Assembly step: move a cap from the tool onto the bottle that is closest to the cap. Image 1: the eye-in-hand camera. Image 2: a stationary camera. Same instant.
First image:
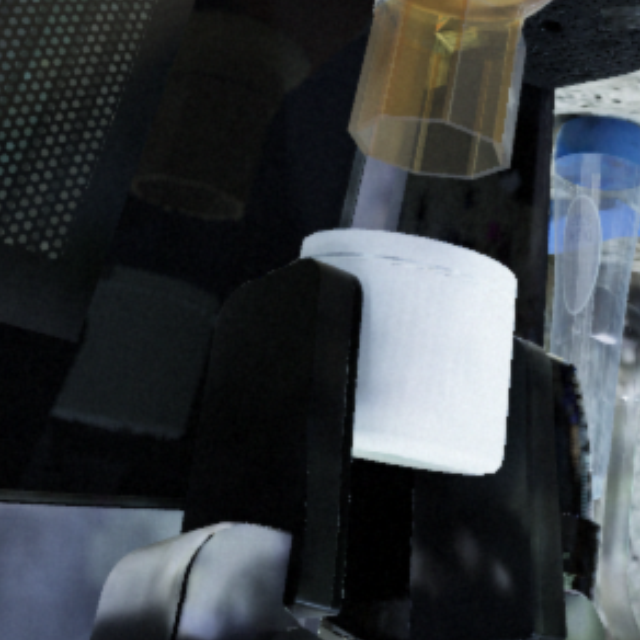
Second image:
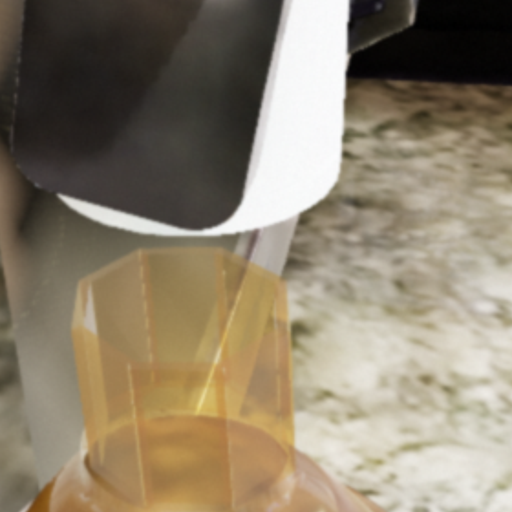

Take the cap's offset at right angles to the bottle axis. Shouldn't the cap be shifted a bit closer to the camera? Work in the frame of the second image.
Yes
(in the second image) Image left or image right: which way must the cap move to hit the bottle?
Image left
